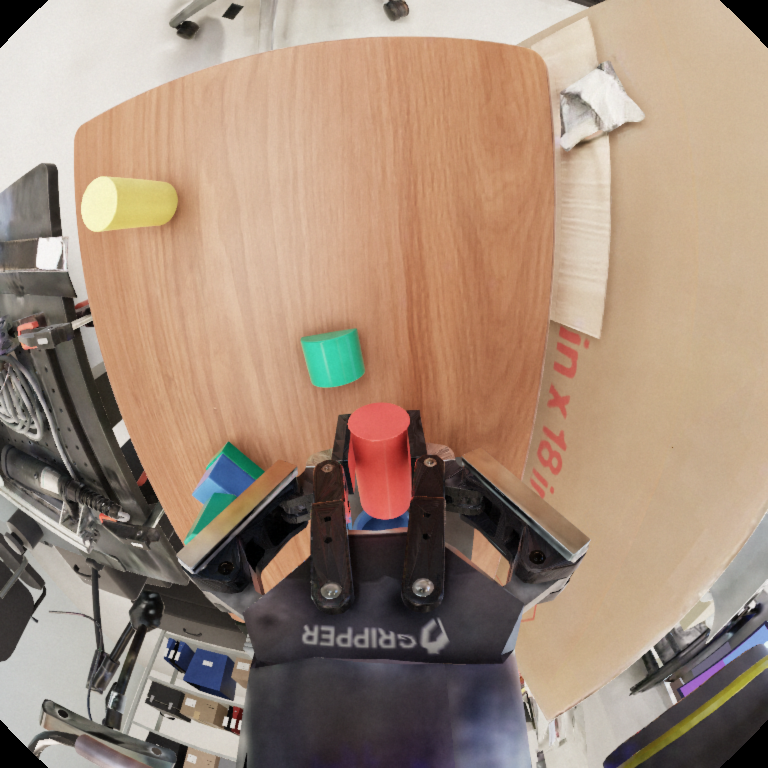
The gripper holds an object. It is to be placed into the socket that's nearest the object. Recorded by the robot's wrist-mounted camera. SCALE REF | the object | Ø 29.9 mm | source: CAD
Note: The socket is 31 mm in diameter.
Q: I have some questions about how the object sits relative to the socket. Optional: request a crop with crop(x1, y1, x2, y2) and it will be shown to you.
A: crop(300, 380, 490, 570)
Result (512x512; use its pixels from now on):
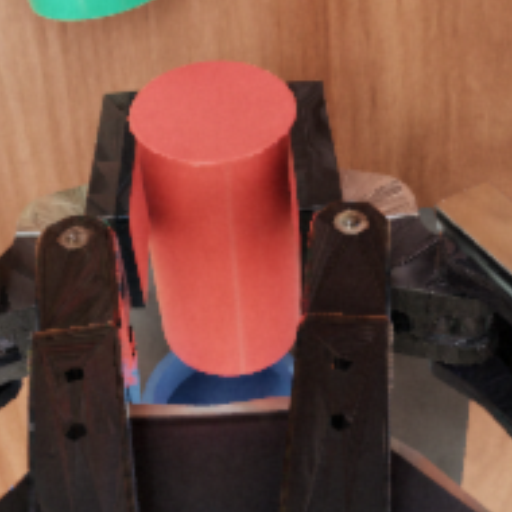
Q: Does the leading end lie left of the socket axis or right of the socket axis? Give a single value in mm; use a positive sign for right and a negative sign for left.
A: 6.3
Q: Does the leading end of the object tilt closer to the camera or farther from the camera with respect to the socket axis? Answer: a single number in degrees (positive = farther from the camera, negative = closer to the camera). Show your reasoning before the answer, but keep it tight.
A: Leading end at (231, 322)
50 mm back along its center line: (216, 153)
If it were straight, that would be at (193, 178)
The difference has a component of 20.4 px farther from the camera
At about 4.08 px/mm, that's 20.4 / 4.08 = 5.0 mm
Its back end leans asin(5.0 / 50) = 6° that way, so its leading end points closer to the camera
Answer: -6
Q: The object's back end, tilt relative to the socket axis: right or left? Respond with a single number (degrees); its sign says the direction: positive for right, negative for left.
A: 6
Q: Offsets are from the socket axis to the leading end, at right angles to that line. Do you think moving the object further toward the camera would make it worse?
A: No
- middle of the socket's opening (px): (224, 400)
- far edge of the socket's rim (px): (207, 341)
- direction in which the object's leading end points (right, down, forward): [0.06, 0.84, 0.54]
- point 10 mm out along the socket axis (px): (217, 378)
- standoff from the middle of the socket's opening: 2.5 mm
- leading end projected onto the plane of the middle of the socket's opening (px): (233, 328)
